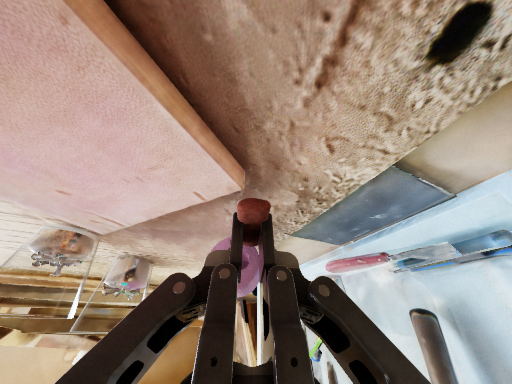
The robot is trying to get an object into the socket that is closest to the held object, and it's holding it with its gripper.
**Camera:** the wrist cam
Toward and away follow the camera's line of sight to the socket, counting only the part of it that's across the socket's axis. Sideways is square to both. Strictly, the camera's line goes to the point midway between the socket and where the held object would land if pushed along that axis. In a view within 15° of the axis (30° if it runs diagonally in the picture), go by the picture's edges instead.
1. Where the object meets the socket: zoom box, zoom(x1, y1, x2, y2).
zoom(170, 160, 290, 280)
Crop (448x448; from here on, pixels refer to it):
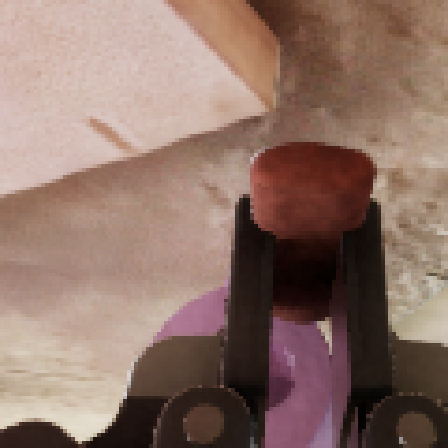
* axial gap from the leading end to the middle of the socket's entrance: 7 mm
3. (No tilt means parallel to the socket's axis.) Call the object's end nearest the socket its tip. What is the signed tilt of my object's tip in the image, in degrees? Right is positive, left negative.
-10°
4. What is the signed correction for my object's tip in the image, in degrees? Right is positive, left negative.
10°
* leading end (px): (299, 298)
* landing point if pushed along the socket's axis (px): (302, 312)
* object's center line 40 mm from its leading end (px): (313, 164)
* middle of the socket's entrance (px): (234, 377)
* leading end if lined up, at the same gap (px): (227, 365)
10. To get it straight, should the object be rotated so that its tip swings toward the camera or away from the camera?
Away from the camera
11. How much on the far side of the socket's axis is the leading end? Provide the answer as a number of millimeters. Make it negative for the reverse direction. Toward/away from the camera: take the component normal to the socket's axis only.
7
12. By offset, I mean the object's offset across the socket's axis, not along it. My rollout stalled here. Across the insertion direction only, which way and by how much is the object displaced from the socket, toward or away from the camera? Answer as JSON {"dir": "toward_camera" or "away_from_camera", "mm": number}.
{"dir": "away_from_camera", "mm": 7}
